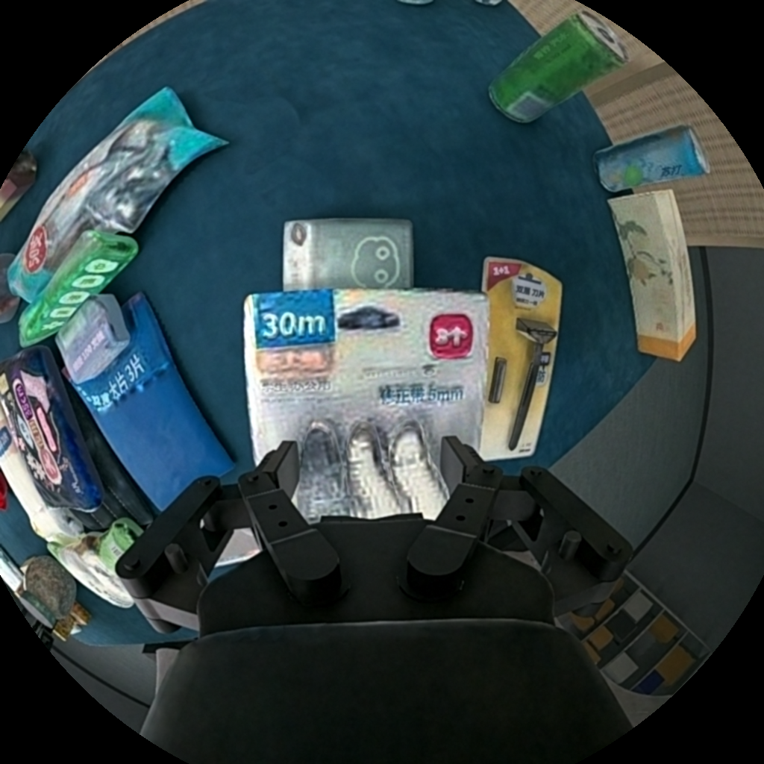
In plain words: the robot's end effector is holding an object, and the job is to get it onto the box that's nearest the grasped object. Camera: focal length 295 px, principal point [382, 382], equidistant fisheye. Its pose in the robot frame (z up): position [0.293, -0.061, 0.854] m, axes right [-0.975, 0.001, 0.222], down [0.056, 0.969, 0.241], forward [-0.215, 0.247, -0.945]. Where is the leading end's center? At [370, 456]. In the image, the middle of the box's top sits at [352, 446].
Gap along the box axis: 28.3 mm

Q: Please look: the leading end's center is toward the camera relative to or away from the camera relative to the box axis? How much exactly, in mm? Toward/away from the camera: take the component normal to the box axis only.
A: Toward, 5.5 mm

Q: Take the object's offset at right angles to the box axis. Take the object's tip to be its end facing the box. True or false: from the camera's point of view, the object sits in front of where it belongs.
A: True
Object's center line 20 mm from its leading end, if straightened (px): [378, 475]

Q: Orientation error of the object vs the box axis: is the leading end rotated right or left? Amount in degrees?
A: Right, 7°

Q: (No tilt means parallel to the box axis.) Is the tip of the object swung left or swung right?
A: It's swung right.

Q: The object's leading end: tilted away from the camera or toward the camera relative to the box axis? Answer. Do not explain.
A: Away

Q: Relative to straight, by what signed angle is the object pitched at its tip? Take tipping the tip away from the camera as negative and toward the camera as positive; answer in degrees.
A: -10°

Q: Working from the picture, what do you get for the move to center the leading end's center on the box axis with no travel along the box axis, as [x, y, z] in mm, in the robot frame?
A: [6.4, 7.4, 0.0]
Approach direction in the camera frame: [-0.22, -0.24, 0.94]

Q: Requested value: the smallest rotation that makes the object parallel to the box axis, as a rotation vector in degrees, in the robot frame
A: [-8, -9, 0]
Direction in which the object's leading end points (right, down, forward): [-0.06, -0.11, 0.99]
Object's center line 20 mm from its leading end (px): [371, 471]
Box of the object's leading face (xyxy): [245, 291, 487, 573]

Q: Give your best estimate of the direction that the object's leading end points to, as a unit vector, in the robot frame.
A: [-0.16, 0.14, -0.98]
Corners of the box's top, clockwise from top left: [280, 217], [414, 220], [403, 575], [317, 586]

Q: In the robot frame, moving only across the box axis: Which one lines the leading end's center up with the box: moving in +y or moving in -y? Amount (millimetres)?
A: +y, 7.4 mm
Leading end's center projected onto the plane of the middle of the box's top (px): [362, 434]
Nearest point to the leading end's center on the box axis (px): [359, 469]

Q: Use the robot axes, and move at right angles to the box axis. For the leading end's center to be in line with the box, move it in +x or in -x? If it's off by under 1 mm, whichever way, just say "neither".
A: +x
